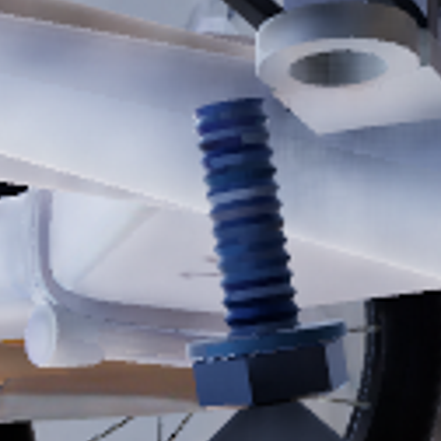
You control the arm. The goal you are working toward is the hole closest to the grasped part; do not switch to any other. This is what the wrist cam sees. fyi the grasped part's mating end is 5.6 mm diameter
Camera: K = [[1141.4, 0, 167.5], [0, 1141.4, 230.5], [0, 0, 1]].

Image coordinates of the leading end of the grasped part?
x=228, y=106

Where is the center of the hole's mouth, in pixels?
x=337, y=69

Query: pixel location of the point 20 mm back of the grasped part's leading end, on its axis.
x=271, y=372

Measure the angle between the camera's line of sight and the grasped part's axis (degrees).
81°

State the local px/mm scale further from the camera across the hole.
5.1

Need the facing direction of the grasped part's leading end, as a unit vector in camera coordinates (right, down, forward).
[-0.15, -0.99, 0.06]

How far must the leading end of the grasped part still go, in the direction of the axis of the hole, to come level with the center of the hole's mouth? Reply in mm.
3 mm

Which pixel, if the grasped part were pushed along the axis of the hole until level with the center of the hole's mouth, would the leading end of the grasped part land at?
x=229, y=74

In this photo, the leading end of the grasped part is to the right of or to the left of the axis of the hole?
left

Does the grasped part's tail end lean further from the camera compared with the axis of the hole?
yes

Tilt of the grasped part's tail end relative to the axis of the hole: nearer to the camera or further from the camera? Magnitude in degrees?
further, 11°

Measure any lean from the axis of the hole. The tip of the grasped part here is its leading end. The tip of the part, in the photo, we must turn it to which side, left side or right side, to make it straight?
right
